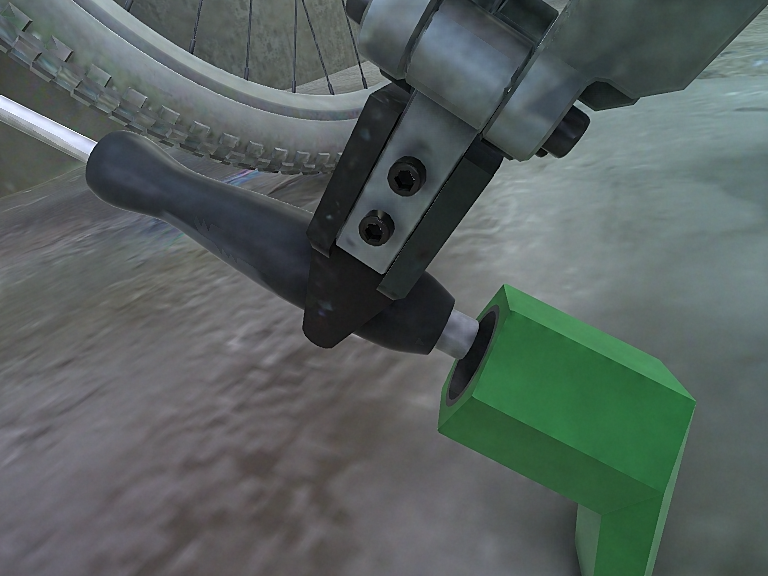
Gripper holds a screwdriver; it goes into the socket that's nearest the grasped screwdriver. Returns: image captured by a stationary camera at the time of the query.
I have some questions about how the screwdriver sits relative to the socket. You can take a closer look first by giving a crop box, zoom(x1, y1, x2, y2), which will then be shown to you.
zoom(100, 146, 530, 576)
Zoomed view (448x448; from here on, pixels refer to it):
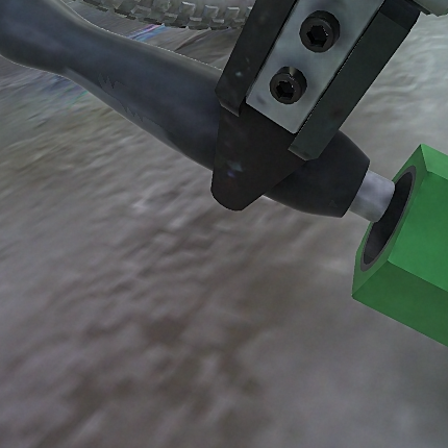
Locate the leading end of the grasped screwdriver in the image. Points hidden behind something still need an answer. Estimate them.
[384, 203]
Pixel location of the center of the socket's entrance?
[386, 217]
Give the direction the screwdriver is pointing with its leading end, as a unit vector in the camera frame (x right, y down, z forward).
[0.90, 0.44, -0.03]
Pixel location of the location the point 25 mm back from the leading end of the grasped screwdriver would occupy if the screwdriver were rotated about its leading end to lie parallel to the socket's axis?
[286, 154]
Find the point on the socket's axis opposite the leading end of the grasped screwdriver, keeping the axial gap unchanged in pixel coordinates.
[382, 214]
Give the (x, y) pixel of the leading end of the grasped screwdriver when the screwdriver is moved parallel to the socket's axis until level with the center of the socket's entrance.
[389, 205]
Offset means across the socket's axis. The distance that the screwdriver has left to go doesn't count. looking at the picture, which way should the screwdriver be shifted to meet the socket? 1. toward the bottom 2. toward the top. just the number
1
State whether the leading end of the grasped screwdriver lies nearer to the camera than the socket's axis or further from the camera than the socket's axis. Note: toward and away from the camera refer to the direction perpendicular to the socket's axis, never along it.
further
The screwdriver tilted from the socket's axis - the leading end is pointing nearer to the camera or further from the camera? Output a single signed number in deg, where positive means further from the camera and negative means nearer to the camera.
0
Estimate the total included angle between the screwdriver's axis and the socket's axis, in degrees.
0
